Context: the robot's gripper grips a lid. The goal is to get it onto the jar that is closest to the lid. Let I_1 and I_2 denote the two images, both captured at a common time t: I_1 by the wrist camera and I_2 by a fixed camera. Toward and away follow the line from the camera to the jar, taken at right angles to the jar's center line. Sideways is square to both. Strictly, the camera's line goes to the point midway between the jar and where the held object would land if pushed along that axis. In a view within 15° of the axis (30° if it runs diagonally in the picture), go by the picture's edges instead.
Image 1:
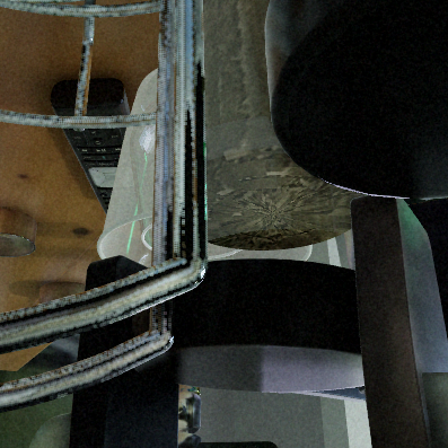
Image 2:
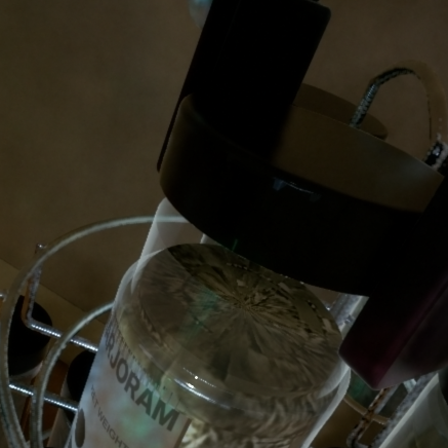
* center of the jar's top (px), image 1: [272, 214]
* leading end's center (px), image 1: [263, 300]
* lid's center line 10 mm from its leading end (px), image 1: [262, 358]
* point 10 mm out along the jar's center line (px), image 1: [275, 263]
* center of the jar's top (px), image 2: [244, 305]
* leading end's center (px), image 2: [293, 214]
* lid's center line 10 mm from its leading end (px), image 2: [317, 157]
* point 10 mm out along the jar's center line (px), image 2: [267, 259]
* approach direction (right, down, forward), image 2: [-0.32, 0.80, 0.50]
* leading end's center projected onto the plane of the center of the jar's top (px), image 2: [251, 298]
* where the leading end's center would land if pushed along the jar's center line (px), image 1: [258, 210]

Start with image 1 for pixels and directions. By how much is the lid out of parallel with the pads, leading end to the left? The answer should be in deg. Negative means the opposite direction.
-4

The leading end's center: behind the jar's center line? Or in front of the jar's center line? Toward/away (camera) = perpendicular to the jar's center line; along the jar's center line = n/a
in front

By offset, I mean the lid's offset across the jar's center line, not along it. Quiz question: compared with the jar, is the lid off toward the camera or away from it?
Toward it

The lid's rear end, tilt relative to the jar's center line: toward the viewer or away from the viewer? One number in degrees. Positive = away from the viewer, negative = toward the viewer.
2

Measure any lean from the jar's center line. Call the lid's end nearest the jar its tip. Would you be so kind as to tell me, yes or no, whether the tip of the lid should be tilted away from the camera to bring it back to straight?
Yes

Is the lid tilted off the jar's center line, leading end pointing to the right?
yes

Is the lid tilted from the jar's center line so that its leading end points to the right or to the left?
right

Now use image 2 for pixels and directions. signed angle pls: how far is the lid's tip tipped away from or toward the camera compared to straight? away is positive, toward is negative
-2°
